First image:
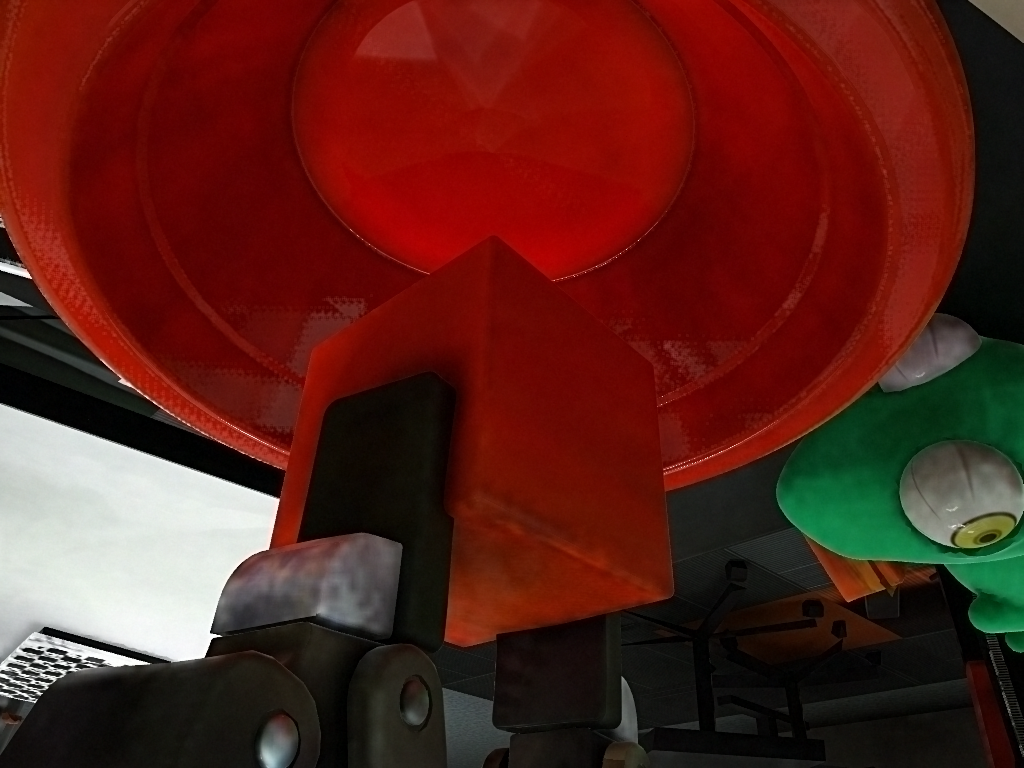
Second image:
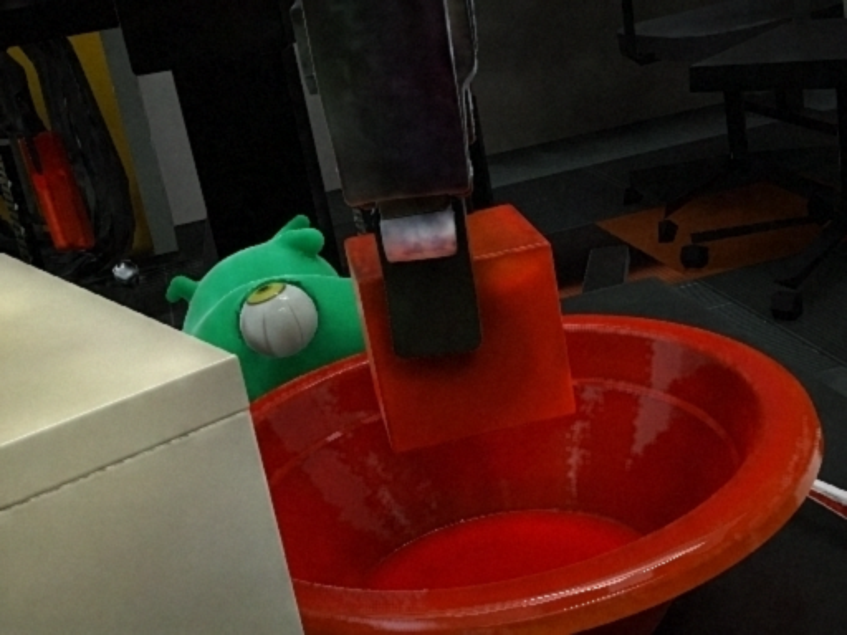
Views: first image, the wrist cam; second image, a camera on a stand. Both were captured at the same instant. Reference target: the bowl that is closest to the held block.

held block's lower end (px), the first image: (483, 354)
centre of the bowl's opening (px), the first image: (480, 314)
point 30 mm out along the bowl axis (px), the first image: (469, 447)
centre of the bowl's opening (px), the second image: (475, 434)
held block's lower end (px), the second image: (470, 403)
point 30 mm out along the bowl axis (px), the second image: (457, 331)
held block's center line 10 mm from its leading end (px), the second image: (464, 369)
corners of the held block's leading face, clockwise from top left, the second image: (375, 392), (536, 356), (577, 415), (393, 457)
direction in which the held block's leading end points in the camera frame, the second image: [0.18, 0.93, 0.31]
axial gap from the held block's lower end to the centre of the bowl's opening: 8 mm
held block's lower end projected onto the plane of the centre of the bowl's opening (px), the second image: (475, 431)
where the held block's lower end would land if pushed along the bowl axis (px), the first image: (486, 320)
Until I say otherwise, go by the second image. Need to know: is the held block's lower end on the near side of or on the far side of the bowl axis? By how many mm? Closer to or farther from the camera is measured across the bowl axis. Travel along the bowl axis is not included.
far side, 2 mm
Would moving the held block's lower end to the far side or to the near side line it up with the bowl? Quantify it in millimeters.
near side, 2 mm
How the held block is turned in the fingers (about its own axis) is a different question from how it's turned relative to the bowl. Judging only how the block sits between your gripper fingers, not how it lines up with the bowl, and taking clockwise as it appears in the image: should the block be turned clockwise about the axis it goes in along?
Yes
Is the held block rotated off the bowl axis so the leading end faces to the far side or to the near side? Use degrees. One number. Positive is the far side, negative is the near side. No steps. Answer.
-1
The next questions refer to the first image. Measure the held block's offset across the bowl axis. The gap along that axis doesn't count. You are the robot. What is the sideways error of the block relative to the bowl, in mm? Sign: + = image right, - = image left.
+1 mm
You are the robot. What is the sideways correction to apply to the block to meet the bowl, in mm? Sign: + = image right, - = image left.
-1 mm
